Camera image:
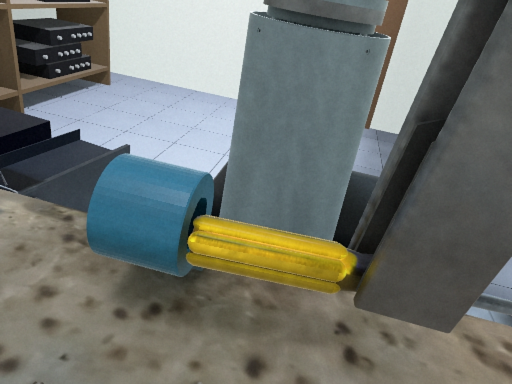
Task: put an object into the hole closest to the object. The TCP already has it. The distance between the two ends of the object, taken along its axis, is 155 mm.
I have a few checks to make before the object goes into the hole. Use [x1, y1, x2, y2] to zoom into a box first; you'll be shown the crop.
[140, 100, 420, 380]
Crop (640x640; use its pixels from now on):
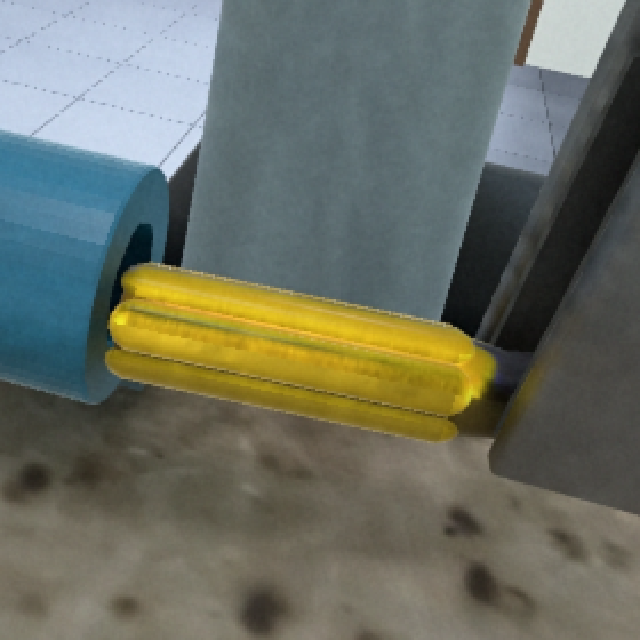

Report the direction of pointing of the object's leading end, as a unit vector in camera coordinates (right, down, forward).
[-0.98, -0.21, 0.00]

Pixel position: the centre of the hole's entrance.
(131, 284)

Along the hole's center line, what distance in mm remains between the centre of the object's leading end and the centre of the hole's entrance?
1.5 mm

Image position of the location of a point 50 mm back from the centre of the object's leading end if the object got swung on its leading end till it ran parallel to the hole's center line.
(468, 405)

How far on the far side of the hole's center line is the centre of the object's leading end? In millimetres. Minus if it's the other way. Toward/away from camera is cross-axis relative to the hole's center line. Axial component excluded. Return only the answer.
-9.3

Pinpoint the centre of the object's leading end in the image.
(118, 315)

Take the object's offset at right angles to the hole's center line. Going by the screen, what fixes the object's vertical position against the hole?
Bring it higher

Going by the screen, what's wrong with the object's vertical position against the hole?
It's low

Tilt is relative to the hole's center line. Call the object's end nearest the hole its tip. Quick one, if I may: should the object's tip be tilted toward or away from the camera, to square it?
Away

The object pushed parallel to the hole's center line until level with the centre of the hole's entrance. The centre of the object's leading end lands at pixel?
(107, 312)
